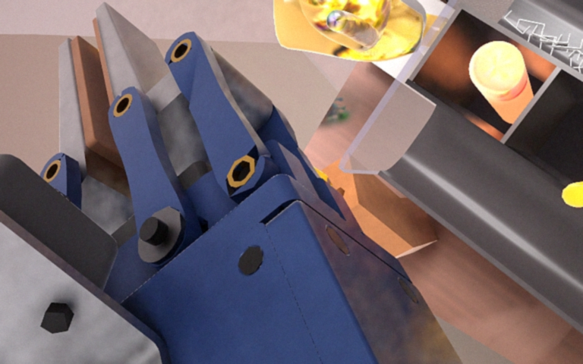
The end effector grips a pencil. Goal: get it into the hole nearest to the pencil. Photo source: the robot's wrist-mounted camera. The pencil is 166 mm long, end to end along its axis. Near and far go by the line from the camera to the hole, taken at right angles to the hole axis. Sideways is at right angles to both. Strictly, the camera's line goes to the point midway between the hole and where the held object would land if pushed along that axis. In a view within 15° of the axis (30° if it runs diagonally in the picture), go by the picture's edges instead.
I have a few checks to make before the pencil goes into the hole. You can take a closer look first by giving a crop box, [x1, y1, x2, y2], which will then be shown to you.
[280, 140, 380, 240]
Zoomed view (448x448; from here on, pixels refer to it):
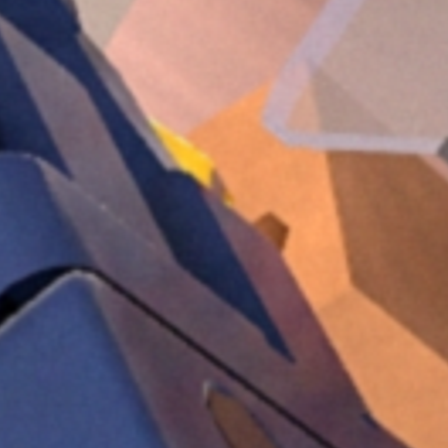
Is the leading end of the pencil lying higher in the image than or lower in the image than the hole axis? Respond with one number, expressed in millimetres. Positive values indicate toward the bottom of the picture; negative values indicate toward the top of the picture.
-2
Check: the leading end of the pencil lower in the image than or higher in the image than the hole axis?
higher
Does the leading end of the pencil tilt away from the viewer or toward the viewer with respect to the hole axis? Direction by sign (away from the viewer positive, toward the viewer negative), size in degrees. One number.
21
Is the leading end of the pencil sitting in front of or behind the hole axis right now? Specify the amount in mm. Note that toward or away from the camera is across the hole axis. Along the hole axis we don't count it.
6 mm behind
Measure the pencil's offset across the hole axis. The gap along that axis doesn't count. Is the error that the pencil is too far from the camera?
Yes
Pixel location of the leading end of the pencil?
x=228, y=202
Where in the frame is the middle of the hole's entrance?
x=258, y=246
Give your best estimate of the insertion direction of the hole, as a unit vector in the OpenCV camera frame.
[0.64, 0.49, 0.60]
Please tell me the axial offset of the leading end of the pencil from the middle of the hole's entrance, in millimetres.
3
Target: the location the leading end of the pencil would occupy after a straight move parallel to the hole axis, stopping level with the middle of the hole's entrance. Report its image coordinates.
x=244, y=214
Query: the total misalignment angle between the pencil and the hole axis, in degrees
21
